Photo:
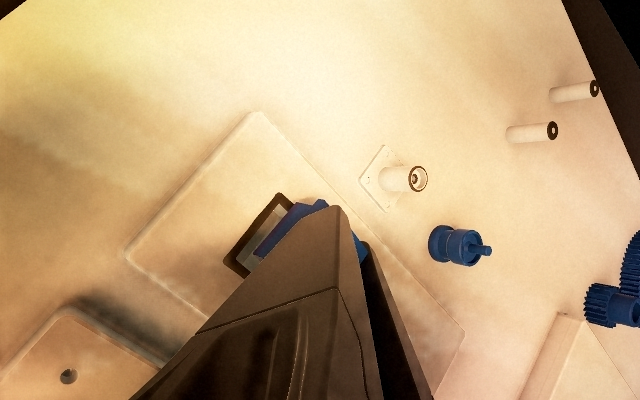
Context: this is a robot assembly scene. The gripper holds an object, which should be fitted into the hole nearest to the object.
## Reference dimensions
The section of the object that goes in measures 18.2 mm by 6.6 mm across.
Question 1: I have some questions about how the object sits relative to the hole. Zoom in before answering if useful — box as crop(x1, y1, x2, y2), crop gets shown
crop(180, 130, 350, 300)
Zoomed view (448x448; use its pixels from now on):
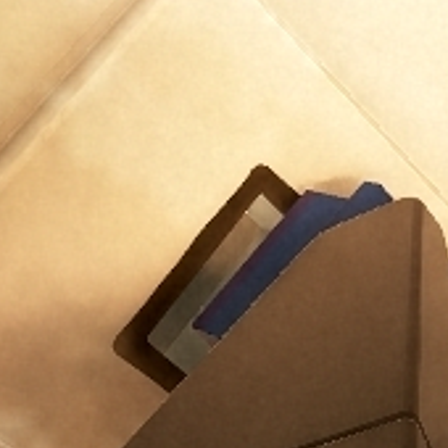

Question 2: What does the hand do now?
Swing the object's rear end 3 deg toward the top of the picture and 7 deg toward the viewer, pivoting on its leading end. Turn it 3 deg anticlockwise, as seen from its rear end. Move the object 1.9 mm toward the bottom of the picture and 1.8 mm toward the viewer. Then guide it straight in.

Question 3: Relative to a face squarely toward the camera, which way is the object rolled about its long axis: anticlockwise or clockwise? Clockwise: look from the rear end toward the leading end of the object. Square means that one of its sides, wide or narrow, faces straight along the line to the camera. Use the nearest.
clockwise
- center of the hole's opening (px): (229, 285)
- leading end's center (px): (269, 276)
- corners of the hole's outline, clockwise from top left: (261, 190), (308, 235), (196, 383), (144, 339)
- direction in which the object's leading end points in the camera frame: [-0.62, -0.12, 0.78]
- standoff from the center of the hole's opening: 4.6 mm
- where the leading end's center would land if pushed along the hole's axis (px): (249, 271)
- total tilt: 7 deg
